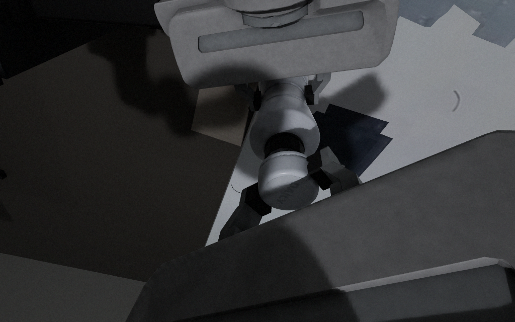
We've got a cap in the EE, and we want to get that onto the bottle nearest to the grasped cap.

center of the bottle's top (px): (284, 162)
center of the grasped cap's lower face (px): (287, 172)
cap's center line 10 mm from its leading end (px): (288, 183)
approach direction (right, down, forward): [0.07, -0.66, 0.75]
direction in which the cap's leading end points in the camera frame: [0.07, -0.66, 0.75]
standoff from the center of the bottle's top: 31 mm
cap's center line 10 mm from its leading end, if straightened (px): (287, 183)
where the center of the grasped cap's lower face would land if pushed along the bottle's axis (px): (286, 145)
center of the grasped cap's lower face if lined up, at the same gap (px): (284, 190)
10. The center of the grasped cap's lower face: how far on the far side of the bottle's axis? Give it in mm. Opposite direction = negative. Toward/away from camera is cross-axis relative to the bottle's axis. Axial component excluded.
-18
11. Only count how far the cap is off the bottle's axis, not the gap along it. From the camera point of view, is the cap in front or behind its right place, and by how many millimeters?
In front, 18 mm
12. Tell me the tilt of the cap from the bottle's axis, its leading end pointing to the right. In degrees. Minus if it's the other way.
0.0
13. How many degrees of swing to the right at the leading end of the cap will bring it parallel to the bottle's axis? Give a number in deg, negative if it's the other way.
0.0
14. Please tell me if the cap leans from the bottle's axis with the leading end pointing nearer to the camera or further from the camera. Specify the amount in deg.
0.5 degrees nearer
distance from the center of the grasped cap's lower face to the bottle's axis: 18 mm
